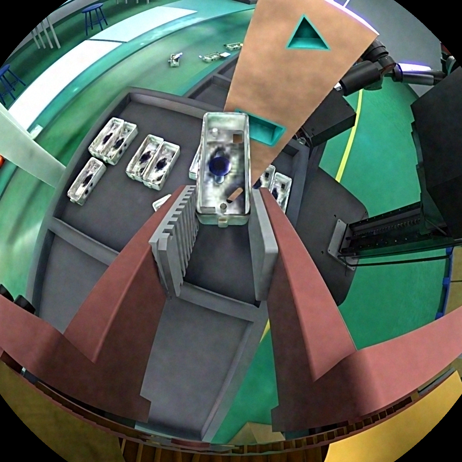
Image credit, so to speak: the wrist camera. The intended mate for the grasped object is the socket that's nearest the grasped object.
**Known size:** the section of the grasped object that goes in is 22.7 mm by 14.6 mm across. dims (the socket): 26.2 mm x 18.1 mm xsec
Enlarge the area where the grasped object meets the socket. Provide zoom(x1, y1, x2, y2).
zoom(100, 40, 310, 250)
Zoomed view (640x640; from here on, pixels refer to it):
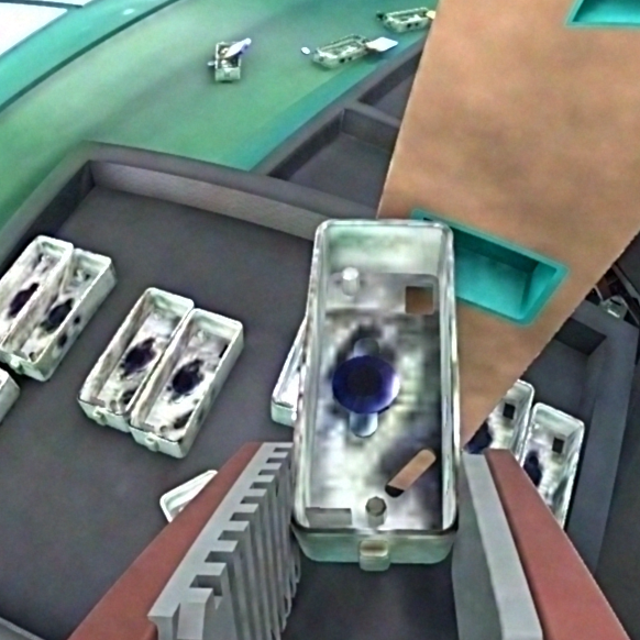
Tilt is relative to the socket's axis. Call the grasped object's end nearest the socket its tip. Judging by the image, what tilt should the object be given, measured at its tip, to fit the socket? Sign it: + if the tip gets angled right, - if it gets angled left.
14°
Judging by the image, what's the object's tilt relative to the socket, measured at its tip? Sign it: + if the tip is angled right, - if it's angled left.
-14°
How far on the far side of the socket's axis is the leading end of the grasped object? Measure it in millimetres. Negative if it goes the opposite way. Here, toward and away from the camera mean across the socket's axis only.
-4.9
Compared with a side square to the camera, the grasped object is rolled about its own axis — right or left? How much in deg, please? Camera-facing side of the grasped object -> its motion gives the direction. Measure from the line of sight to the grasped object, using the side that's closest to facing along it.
Left, 1 degree
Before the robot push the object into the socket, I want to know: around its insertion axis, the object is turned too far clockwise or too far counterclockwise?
Too far counterclockwise
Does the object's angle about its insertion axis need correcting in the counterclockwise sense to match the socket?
No.
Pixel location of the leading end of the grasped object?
(384, 242)
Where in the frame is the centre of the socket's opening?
(476, 271)
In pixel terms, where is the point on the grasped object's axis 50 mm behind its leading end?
(375, 500)
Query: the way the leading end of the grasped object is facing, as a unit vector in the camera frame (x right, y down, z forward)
[0.01, -0.98, 0.21]
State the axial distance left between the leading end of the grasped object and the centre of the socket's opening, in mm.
4.8 mm
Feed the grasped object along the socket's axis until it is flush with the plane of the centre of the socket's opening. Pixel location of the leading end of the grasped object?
(391, 225)
